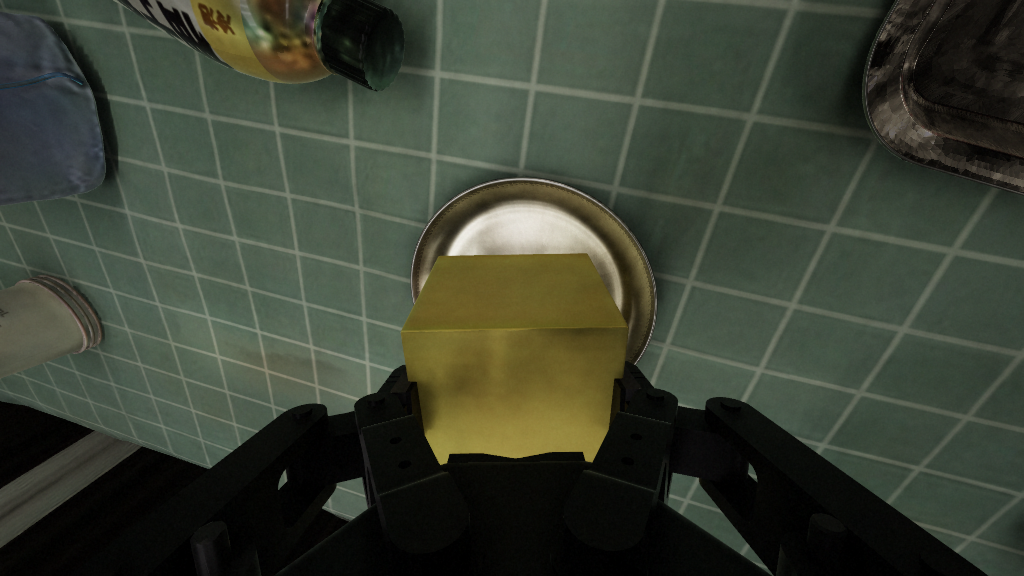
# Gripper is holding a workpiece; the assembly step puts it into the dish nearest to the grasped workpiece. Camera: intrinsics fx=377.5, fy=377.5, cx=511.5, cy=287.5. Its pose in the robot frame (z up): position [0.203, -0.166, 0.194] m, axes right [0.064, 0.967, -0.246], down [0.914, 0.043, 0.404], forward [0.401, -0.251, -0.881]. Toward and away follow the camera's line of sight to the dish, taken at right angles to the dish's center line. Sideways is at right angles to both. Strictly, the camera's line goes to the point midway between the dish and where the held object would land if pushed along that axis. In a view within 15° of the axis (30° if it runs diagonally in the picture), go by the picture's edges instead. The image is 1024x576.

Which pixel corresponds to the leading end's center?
(513, 319)

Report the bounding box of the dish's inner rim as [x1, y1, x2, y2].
[413, 182, 649, 401]

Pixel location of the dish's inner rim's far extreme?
(482, 386)

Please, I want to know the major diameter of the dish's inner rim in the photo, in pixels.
242 px

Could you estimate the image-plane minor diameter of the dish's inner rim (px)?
212 px

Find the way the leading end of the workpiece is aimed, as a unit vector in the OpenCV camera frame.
[-0.01, -0.41, 0.91]

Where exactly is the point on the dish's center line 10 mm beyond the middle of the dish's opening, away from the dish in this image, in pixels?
(519, 313)

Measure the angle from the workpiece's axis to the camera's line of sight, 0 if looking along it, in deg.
29°

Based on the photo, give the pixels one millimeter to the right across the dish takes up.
1.8

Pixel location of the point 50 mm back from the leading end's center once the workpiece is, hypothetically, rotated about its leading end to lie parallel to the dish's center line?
(482, 379)

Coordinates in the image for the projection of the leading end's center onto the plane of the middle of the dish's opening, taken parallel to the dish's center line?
(521, 303)

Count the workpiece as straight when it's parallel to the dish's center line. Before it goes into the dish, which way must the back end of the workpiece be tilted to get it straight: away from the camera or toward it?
The back end must be tilted 6° away from the camera.

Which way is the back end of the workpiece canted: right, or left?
It's canted right.

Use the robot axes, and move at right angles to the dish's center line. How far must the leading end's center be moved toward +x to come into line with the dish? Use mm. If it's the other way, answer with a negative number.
0.8

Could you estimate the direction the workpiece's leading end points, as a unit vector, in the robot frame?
[-0.01, -0.25, -0.97]

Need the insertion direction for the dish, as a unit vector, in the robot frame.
[0.00, 0.00, -1.00]
